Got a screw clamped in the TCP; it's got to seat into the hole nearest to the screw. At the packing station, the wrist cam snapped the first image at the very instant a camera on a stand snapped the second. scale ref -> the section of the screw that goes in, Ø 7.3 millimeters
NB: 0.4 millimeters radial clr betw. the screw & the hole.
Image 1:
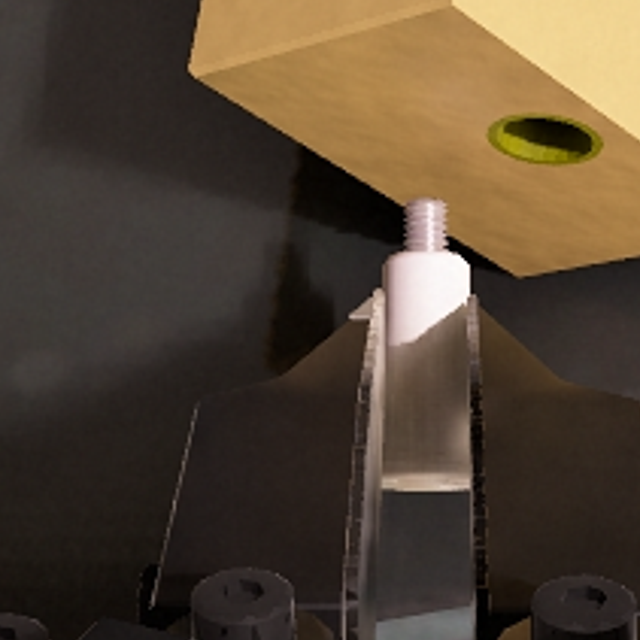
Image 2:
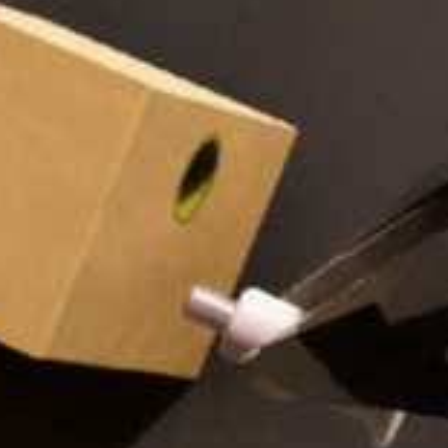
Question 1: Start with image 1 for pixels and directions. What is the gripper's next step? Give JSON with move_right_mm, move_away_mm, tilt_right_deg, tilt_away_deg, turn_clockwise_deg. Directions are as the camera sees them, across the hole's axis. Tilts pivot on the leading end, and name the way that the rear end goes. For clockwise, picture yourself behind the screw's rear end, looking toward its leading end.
{"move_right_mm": 9.3, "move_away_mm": -6.2, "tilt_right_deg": -7, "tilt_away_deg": -11, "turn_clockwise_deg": 0}
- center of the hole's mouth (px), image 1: (544, 140)
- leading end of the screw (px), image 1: (425, 200)
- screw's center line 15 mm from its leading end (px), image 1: (425, 378)
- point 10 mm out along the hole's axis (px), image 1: (533, 251)
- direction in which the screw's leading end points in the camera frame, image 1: [0.01, -0.95, 0.32]
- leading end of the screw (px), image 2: (185, 298)
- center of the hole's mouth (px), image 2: (197, 178)
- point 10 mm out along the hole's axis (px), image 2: (287, 217)
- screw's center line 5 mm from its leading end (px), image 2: (232, 319)
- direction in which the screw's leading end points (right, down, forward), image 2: [-0.91, -0.40, 0.14]
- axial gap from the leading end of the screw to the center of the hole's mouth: 4.0 mm
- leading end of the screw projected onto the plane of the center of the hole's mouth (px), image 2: (150, 282)
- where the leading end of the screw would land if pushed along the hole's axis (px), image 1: (431, 157)

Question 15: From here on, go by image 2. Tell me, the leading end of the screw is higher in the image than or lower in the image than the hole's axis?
lower

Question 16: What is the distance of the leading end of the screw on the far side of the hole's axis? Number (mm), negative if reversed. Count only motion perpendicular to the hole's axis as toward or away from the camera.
-0.5
